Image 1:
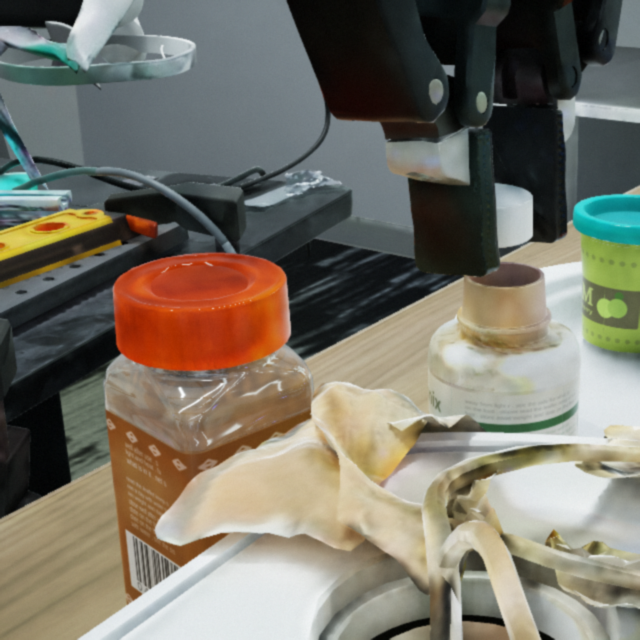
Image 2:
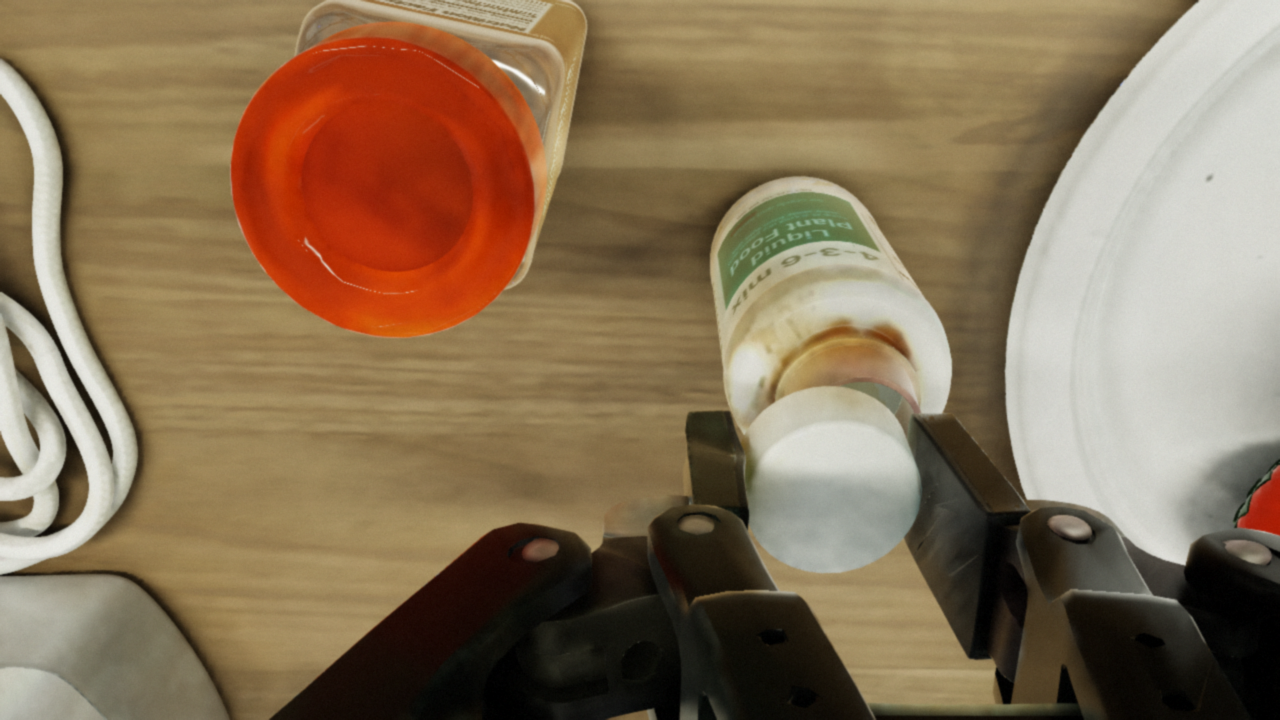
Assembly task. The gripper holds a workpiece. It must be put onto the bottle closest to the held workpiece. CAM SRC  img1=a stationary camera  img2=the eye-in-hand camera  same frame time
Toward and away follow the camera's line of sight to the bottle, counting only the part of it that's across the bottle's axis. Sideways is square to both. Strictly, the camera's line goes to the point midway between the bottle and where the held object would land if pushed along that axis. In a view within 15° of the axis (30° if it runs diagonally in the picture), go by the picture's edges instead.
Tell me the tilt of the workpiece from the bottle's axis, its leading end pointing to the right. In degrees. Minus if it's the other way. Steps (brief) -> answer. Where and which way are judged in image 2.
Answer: Leading end at [821, 461]
10 mm back along its center line: [832, 496]
If it were straight, that would be at [831, 495]
The difference has a component of 1.2 px to the right
At about 6.77 px/mm, that's 1.2 / 6.77 = 0.2 mm
Its back end leans asin(0.2 / 10) = 1° that way, so its leading end points to the left
=> -1

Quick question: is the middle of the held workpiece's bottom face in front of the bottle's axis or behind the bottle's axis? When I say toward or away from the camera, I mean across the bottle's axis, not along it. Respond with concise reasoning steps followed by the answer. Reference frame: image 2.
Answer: Image 2: leading end at [821, 461], bottle at [858, 435]
Image 1: leading end at [481, 235], bottle at [504, 274]
Let g be the gap along the axis, d the offset away from image 2's camera, and s the offset to the right in image 2
s ≈ -7.1 mm
In image 2 it looks 2.1 mm out along the axis: 0.5 g + 0.86 d + 0.03 s = 2.1
In image 1 it looks 10.4 mm out along the axis: 0.94 g - 0.06 d + 0.33 s = 10.4
Solving: g = 13.2 mm, d = -5.0 mm
=> in front

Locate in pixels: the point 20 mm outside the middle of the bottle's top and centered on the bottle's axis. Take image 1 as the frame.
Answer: [505, 204]

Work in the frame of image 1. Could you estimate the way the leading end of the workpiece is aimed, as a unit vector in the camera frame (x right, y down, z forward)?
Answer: [0.02, 0.94, 0.35]

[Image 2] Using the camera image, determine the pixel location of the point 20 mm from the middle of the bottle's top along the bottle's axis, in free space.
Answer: [882, 497]

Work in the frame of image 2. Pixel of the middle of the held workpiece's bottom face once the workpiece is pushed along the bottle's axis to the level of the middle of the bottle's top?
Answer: [810, 423]

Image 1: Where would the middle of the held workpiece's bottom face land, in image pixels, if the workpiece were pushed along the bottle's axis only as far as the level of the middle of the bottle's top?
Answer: [481, 281]
